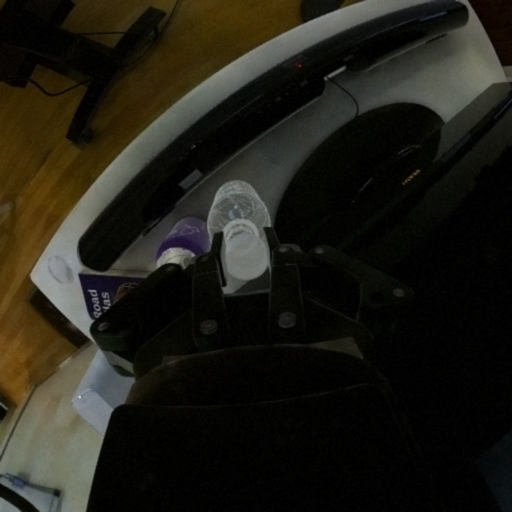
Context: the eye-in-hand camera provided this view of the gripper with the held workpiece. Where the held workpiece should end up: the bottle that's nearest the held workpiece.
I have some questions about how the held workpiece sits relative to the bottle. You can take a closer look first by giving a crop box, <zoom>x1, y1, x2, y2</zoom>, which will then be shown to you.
<zoom>190, 190, 290, 290</zoom>
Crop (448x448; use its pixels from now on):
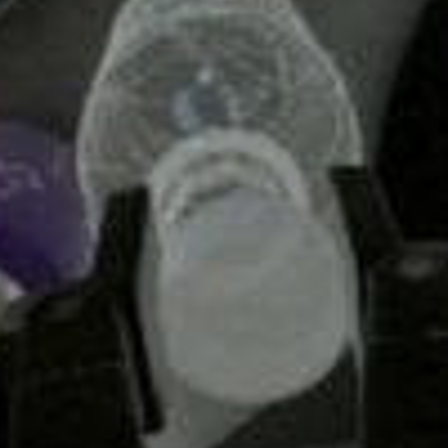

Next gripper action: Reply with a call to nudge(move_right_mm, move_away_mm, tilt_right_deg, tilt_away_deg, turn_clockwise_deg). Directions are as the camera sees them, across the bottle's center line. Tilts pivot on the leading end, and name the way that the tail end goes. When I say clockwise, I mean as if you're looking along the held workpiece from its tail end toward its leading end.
nudge(-2.6, 3.4, 2, -4, 0)
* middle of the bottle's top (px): [229, 235]
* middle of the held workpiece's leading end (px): [251, 280]
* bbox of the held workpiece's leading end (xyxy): [156, 192, 345, 362]
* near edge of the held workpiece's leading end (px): [239, 193]
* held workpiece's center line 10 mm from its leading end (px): [253, 311]
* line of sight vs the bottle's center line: 20°
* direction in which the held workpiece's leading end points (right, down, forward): [-0.06, -0.46, 0.89]
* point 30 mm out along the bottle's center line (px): [237, 301]
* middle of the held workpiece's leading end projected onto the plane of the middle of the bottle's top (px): [241, 215]
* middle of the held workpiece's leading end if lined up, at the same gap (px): [237, 302]
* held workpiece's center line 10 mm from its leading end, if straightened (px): [255, 306]
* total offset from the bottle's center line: 4.2 mm
